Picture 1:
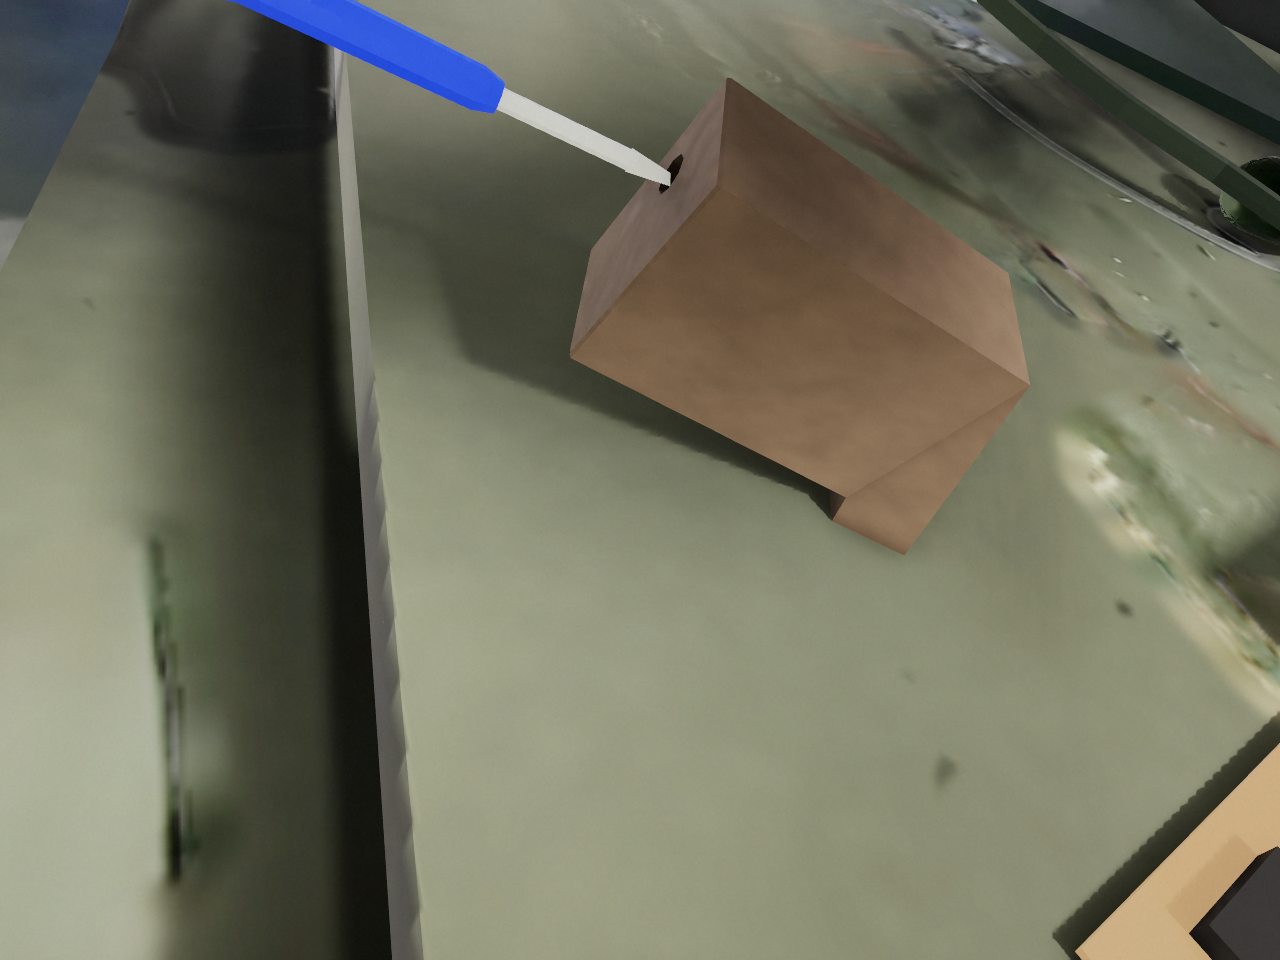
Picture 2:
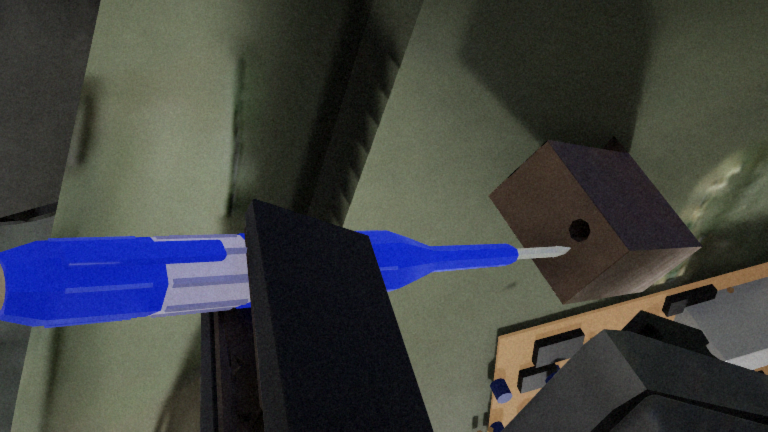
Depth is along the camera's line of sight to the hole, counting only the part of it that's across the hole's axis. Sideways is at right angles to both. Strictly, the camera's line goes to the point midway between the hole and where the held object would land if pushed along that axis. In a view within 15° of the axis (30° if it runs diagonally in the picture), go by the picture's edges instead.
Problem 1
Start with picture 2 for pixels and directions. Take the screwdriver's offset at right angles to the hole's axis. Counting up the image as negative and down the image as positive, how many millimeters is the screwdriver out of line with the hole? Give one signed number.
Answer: +5.8 mm

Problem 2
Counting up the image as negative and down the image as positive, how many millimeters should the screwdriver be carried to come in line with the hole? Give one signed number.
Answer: -5.8 mm

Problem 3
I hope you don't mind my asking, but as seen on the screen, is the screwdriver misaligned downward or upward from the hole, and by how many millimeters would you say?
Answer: Downward, 5.8 mm

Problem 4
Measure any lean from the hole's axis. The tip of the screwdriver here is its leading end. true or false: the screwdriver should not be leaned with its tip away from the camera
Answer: false

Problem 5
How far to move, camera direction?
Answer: 3.1 mm toward the camera.

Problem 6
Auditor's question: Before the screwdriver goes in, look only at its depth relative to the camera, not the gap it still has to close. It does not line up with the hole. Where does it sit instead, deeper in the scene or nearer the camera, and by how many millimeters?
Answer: Deeper in the scene, 3.1 mm
